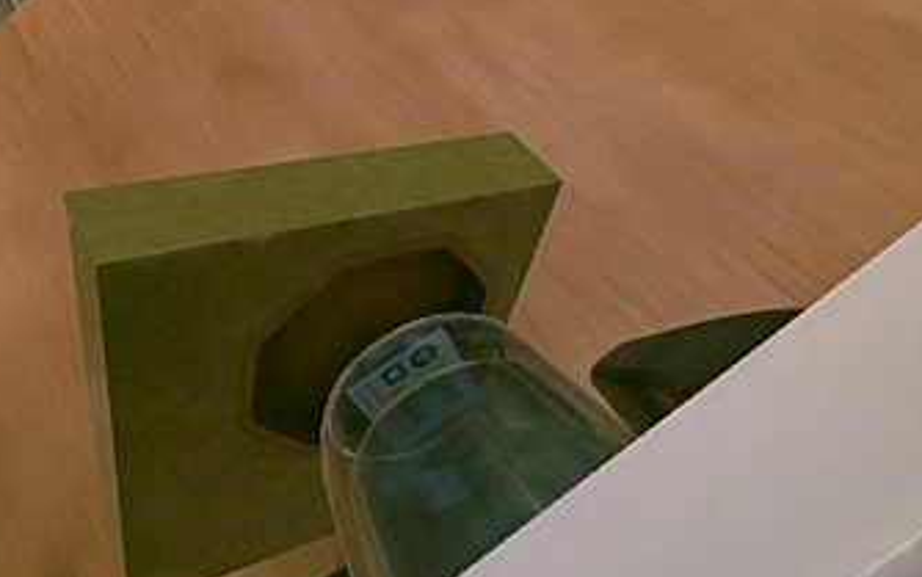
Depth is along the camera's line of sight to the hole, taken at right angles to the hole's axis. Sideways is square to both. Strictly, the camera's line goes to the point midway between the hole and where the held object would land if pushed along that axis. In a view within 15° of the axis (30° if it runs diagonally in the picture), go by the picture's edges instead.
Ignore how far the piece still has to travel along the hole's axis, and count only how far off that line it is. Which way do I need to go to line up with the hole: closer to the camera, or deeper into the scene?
Closer to the camera.
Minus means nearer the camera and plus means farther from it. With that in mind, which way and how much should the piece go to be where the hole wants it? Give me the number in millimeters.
-15.9 mm
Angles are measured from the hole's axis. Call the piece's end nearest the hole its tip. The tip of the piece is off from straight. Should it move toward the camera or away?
toward
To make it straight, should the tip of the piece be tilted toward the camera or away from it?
The tip should be tilted 5° toward the camera.
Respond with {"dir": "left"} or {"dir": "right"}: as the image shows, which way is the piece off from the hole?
{"dir": "right"}
